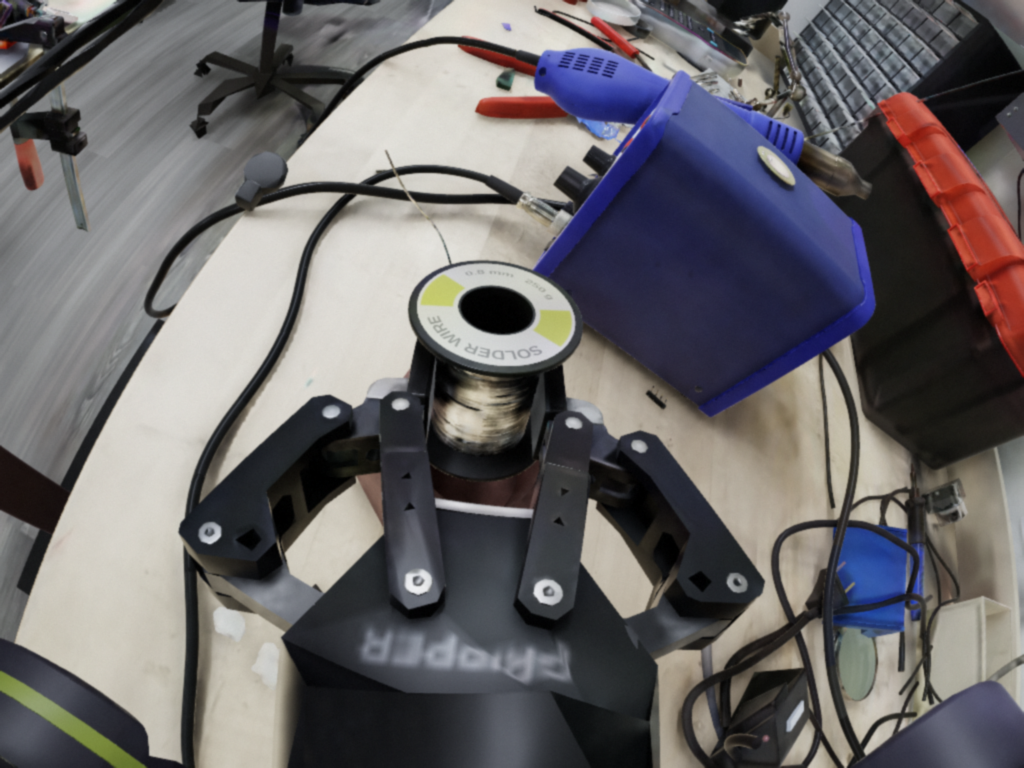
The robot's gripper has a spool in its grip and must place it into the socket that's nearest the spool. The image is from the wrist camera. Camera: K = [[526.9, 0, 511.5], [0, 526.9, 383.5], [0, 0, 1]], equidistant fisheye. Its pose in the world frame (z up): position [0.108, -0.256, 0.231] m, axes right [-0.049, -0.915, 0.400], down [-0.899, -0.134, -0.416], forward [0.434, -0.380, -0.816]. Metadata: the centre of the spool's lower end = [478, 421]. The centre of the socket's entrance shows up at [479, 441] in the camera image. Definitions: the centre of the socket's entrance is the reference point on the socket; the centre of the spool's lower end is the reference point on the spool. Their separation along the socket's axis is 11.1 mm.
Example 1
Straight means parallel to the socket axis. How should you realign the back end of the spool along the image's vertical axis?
Tilt it down
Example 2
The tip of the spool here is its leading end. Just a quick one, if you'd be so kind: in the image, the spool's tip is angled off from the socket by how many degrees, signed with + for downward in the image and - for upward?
+16.5°
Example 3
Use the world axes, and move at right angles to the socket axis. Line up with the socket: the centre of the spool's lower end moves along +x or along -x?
-x
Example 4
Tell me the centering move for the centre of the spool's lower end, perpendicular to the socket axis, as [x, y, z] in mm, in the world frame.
[-3.9, -4.7, 0.0]
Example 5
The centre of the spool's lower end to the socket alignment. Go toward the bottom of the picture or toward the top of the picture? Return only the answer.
Down
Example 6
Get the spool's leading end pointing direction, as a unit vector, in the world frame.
[-0.30, -0.22, -0.93]
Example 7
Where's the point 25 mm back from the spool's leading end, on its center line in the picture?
[485, 375]
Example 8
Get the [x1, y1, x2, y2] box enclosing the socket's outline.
[411, 377, 542, 510]
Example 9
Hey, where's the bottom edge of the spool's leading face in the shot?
[478, 482]
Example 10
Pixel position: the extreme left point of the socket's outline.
[410, 430]
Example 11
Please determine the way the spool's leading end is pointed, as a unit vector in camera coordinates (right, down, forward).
[-0.15, 0.68, 0.71]
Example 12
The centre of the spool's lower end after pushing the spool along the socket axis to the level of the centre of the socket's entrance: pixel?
[468, 431]
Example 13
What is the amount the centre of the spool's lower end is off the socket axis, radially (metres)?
0.0061
